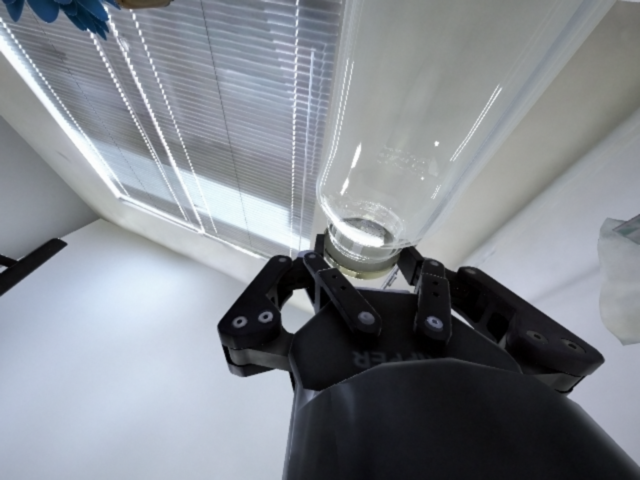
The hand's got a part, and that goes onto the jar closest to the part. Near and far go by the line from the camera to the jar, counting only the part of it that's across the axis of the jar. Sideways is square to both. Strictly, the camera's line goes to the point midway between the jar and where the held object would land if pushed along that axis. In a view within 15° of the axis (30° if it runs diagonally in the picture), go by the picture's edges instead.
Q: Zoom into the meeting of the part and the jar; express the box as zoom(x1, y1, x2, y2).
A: zoom(320, 170, 440, 290)
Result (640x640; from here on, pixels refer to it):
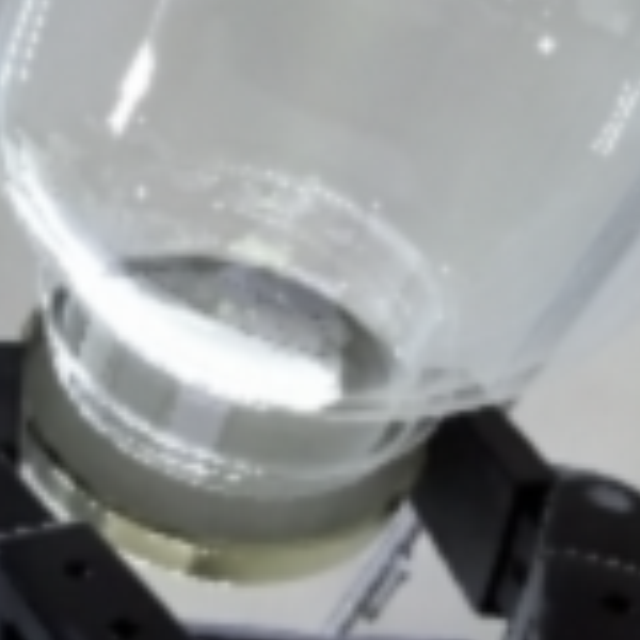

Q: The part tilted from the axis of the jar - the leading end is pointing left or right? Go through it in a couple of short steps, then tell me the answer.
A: Leading end at (218, 379)
10 mm back along its center line: (205, 420)
If it were straight, that would be at (202, 419)
The difference has a component of 4.0 px right
At about 6.03 px/mm, that's 4.0 / 6.03 = 0.7 mm
Its rear end leans asin(0.7 / 10) = 4° that way, so its leading end points left
Final answer: left

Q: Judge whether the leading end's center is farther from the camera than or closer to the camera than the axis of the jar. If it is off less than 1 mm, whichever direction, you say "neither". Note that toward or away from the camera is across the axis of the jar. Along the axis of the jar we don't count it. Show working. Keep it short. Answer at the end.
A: Leading end at (218, 379), jar at (225, 351)
Gap along the axis ≈ 6.1 mm
Pushed straight on, it lands at (229, 353)
Its miss has a component of 0.3 px closer to the camera
Scale that way ≈ 4.24 px/mm
Offset = 0.3 / 4.24 = 0.1 mm
Final answer: neither
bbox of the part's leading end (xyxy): [14, 251, 429, 550]
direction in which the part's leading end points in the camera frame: [0.07, -0.70, -0.71]
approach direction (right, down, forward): [0.12, -0.68, -0.73]
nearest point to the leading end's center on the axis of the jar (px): (214, 377)
